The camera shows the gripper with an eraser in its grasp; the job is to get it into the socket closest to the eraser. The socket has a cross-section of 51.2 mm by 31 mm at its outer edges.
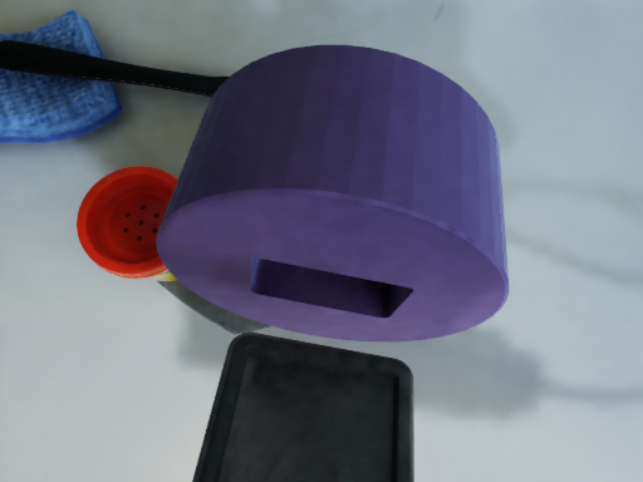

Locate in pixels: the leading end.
(317, 361)

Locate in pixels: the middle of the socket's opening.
(326, 291)

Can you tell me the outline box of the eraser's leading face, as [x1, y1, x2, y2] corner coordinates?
[239, 327, 409, 389]

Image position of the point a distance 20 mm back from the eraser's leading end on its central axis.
(307, 433)

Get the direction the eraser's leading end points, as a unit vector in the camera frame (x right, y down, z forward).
[0.13, -0.80, 0.59]

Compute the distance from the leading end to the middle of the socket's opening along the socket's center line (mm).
25 mm

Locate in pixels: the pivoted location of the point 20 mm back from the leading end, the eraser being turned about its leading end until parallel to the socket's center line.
(306, 434)

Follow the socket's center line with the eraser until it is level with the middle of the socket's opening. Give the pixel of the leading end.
(328, 285)

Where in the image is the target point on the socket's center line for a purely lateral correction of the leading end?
(314, 365)

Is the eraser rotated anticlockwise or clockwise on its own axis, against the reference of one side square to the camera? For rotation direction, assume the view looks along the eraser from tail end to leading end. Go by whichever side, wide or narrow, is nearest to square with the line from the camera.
Clockwise

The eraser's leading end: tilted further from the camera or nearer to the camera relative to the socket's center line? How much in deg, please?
Further, 7.3°

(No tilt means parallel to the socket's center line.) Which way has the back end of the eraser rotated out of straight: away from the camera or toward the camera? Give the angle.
Toward the camera, 7.3°

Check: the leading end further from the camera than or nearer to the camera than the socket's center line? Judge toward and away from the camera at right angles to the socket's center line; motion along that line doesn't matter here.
Nearer

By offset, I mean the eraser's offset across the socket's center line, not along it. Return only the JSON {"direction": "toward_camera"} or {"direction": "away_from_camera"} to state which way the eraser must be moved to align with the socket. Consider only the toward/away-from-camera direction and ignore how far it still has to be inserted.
{"direction": "away_from_camera"}

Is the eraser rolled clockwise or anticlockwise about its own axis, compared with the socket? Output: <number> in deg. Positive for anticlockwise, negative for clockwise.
0.0

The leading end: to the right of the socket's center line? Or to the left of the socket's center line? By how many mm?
Right, 1 mm

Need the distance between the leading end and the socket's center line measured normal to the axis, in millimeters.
5 mm
